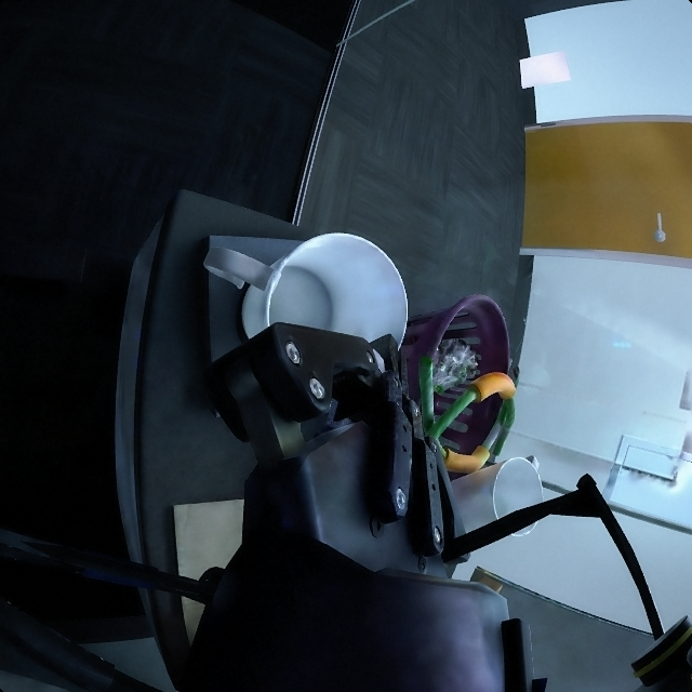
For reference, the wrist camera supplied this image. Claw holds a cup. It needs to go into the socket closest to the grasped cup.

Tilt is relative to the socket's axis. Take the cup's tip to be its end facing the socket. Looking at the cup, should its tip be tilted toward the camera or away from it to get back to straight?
toward
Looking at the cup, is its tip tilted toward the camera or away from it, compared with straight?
away
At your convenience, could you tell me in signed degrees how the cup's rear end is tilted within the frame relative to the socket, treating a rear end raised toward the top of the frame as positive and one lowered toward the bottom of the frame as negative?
+2°
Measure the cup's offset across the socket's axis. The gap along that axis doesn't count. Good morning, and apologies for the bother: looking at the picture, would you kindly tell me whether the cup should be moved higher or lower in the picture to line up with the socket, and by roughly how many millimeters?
Lower, by 3.5 mm
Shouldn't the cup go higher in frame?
No
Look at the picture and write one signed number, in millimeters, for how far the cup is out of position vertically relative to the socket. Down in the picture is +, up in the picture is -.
-3.5 mm
